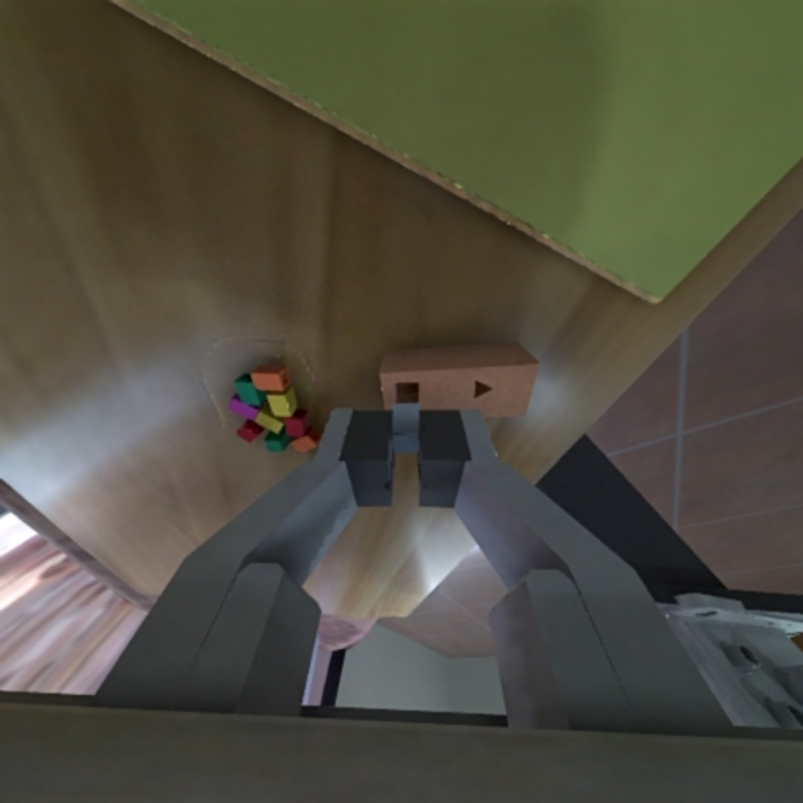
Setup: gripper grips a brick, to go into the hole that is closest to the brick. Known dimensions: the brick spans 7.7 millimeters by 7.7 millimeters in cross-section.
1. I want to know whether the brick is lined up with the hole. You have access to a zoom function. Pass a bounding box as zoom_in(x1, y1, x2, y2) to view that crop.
zoom_in(310, 300, 470, 460)
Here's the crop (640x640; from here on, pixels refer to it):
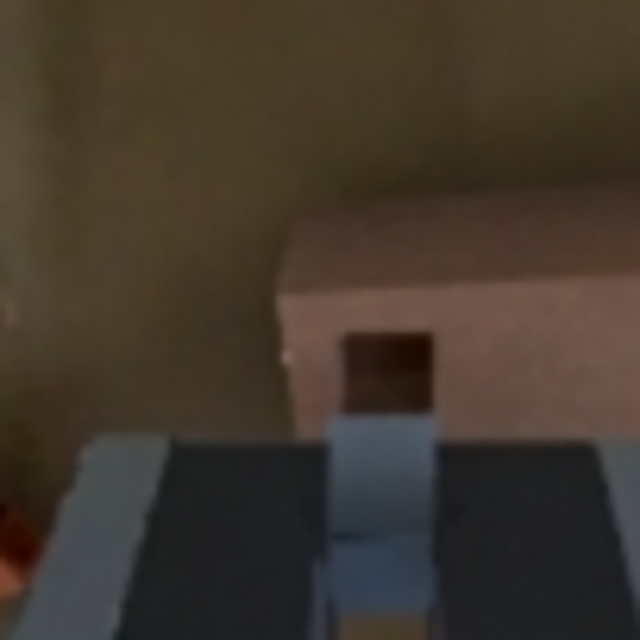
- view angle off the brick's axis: 42 degrees

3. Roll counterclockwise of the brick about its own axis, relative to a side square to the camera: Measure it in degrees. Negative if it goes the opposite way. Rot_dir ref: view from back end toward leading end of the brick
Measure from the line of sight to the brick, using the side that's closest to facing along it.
2
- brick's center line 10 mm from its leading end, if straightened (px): (382, 553)
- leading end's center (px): (383, 456)
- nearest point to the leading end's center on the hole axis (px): (382, 483)

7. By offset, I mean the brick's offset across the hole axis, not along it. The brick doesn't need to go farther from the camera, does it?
Yes, it does.

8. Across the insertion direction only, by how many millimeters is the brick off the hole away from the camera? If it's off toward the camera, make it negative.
-2.5 mm
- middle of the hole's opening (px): (384, 375)

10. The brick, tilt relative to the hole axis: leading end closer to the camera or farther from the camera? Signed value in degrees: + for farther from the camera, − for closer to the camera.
-5

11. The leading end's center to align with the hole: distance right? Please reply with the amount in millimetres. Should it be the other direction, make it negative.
-0.1
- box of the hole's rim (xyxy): [331, 330, 434, 417]
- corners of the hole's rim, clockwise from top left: (331, 336), (430, 330), (434, 412), (341, 417)
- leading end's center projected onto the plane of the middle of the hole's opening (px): (385, 350)
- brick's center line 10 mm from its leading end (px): (382, 562)
